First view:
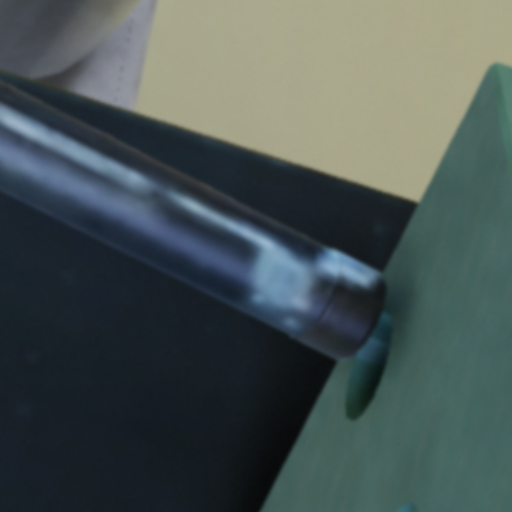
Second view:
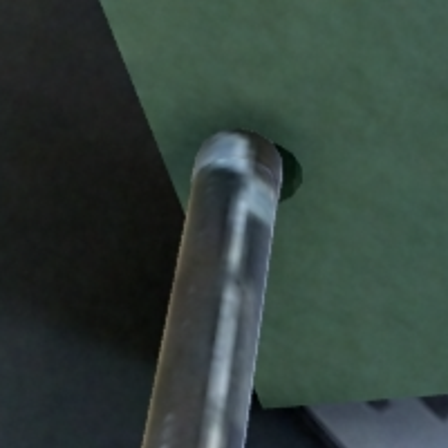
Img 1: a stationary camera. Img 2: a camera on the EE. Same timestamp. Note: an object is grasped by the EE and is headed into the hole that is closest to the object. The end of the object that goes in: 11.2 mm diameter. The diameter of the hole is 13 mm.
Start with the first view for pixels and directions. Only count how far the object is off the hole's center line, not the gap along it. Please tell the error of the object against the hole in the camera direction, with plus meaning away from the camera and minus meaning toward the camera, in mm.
-2.8 mm
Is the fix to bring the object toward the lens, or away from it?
Away from the lens, 2.8 mm.
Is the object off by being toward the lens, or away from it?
Toward the lens, 2.8 mm.
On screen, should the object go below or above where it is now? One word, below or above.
below
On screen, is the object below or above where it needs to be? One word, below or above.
above
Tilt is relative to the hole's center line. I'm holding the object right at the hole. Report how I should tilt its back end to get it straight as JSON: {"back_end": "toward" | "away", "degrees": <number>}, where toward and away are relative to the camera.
{"back_end": "away", "degrees": 7}
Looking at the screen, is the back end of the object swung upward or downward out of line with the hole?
upward
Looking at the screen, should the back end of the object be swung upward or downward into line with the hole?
downward
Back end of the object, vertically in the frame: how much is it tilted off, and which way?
7°, up
